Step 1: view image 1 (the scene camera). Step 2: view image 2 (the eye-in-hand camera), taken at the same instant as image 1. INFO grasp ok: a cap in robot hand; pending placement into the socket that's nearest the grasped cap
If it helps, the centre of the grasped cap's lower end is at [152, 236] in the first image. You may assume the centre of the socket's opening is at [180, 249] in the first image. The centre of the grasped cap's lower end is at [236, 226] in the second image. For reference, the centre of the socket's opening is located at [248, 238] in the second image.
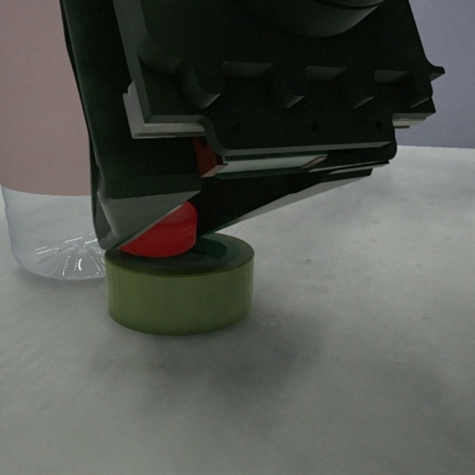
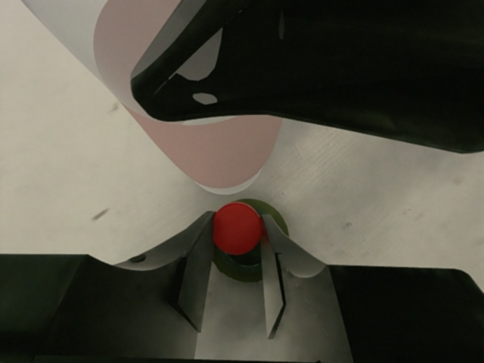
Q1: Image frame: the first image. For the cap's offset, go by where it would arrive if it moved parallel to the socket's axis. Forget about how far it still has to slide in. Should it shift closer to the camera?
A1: Yes
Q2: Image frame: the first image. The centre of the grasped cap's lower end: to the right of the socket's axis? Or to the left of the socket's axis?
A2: left
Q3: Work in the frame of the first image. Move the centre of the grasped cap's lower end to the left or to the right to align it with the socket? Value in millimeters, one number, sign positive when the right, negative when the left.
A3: +10.0
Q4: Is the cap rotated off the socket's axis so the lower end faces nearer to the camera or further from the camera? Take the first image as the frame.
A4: further
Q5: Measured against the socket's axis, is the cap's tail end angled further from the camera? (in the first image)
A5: no
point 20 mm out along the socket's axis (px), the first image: [179, 195]
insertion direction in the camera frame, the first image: [-0.02, 0.96, 0.28]
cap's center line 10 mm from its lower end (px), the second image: [236, 228]
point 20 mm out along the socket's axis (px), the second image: [248, 238]
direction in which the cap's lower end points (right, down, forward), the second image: [0.03, 0.05, 1.00]
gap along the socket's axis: 4.2 mm
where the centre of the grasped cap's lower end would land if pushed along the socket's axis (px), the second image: [237, 226]
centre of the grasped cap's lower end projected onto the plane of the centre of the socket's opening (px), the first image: [152, 247]
